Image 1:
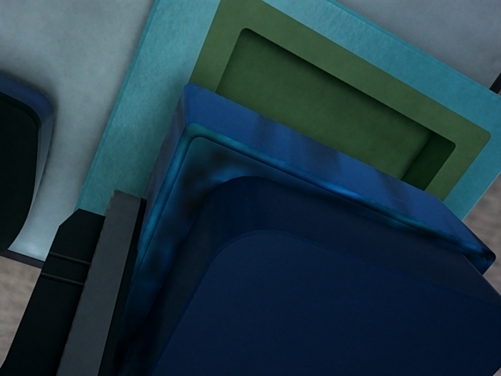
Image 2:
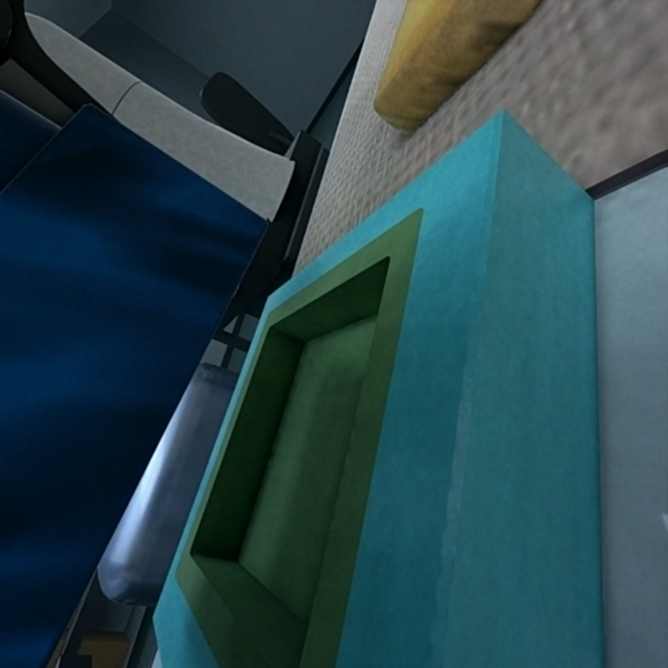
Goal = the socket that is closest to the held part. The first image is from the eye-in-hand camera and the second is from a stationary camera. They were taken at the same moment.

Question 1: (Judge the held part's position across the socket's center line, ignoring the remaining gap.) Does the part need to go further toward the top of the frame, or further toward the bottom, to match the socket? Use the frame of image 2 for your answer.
Further toward the top
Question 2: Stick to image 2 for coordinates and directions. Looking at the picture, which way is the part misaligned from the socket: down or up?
Down
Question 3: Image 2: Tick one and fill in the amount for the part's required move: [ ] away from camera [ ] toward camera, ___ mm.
Away from camera, 9.7 mm
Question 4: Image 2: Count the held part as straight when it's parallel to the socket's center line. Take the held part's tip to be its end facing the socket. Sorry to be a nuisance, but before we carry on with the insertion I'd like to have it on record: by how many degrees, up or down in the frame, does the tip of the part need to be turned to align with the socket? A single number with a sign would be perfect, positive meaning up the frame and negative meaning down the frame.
+4.4°
